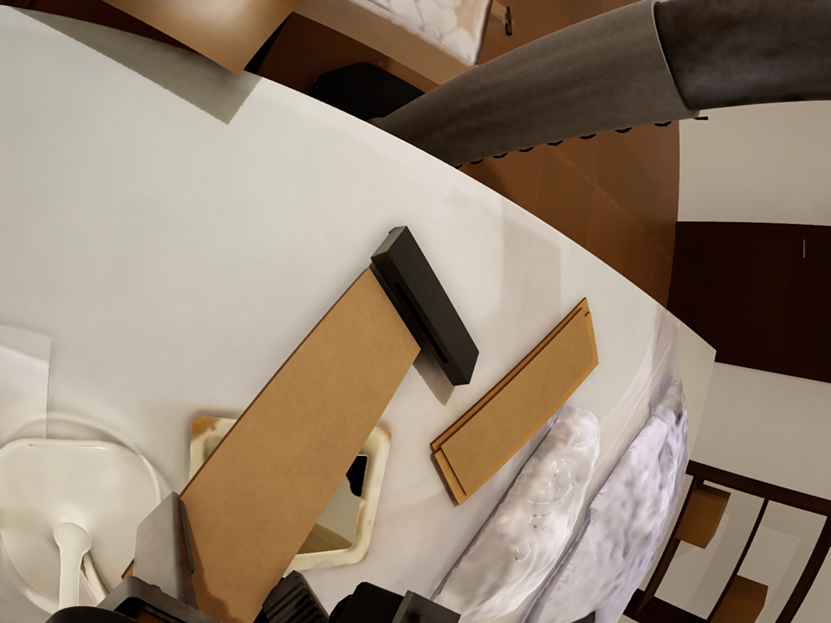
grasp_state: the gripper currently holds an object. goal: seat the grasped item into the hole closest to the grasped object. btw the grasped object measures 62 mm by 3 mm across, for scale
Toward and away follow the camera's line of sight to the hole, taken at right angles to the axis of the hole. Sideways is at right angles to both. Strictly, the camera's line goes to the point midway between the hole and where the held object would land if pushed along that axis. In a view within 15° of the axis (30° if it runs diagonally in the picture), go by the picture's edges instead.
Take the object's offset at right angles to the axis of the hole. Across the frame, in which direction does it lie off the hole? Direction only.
left
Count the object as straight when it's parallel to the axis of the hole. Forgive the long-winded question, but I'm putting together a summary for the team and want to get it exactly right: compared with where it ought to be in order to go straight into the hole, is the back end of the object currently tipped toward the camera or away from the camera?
Away
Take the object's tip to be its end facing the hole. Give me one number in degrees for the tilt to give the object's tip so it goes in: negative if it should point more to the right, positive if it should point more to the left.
+4°
